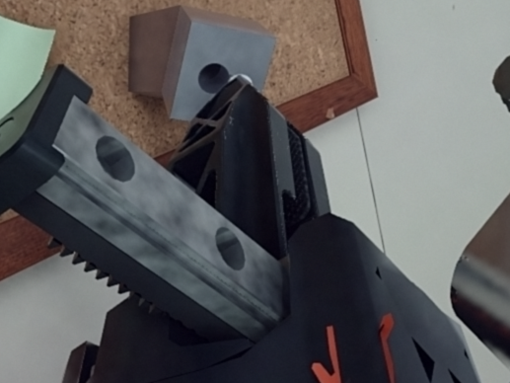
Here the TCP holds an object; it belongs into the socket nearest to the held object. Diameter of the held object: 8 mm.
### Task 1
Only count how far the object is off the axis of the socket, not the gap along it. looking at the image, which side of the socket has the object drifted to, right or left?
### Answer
right

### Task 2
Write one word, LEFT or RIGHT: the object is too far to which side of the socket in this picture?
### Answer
RIGHT

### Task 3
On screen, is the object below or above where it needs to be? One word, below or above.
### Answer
above

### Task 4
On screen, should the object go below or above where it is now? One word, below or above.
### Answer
below
